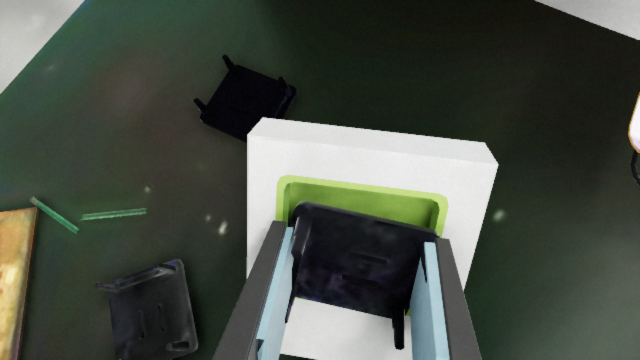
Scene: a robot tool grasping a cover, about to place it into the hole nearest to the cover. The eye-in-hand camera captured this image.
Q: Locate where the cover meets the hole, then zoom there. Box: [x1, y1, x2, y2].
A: [250, 60, 550, 360]
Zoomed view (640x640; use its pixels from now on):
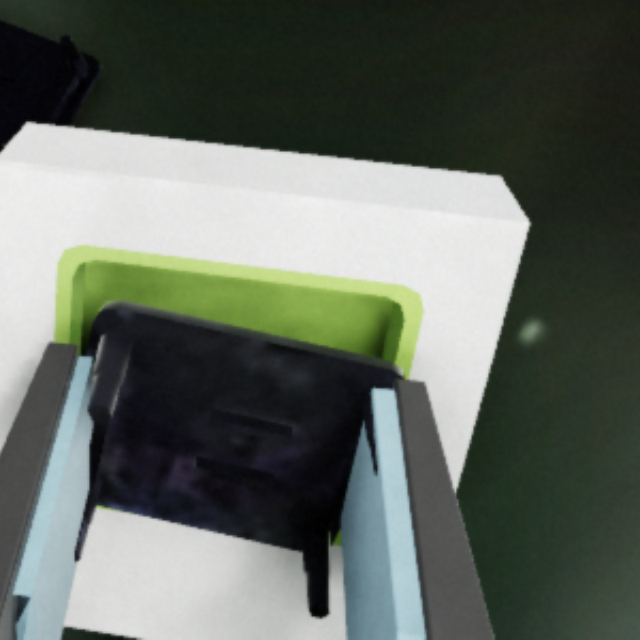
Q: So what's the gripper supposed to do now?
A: Tilt the cover's tail end 8° toward the viewer, pivoting on its leading end. Twist it 8° anticlockwise, as seen from its tail end. Then guide it straight in.
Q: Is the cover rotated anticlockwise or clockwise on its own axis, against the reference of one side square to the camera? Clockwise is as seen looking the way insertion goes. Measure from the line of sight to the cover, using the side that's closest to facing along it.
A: Clockwise
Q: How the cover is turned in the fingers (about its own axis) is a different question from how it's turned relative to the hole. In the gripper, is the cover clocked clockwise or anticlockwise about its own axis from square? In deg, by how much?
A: Clockwise, 9°
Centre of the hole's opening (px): [221, 404]
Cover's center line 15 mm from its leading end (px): [217, 505]
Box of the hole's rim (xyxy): [62, 256, 409, 537]
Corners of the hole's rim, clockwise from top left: [72, 256], [409, 299], [356, 537], [62, 493]
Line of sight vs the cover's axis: 43°
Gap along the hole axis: 5.2 mm
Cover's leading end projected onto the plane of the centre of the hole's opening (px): [224, 409]
